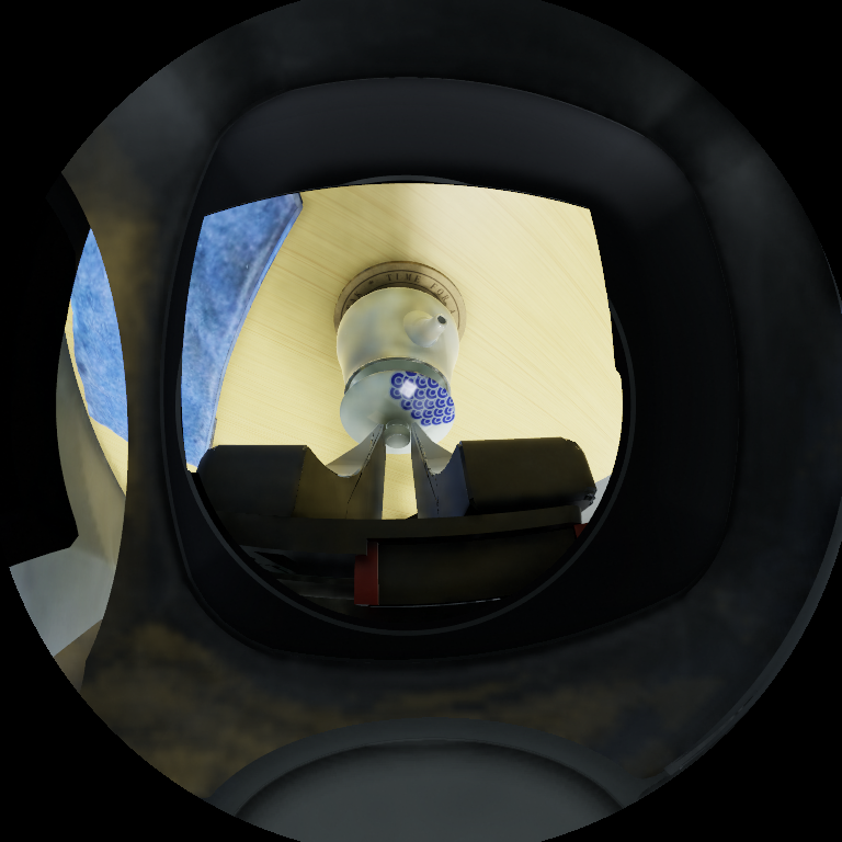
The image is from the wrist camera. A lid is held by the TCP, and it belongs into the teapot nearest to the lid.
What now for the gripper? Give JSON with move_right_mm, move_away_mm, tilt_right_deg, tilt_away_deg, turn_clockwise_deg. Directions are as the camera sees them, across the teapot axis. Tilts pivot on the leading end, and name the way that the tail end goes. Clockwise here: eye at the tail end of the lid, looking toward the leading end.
{"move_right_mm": 0.1, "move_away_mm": 0.0, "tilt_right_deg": 1, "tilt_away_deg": 6, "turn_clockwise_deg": 0}
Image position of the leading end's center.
(397, 403)
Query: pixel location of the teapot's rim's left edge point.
(347, 399)
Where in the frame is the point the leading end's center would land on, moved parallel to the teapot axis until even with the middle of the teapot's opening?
(397, 399)
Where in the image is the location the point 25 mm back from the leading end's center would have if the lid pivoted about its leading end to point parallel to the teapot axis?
(397, 439)
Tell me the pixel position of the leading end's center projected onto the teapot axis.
(397, 403)
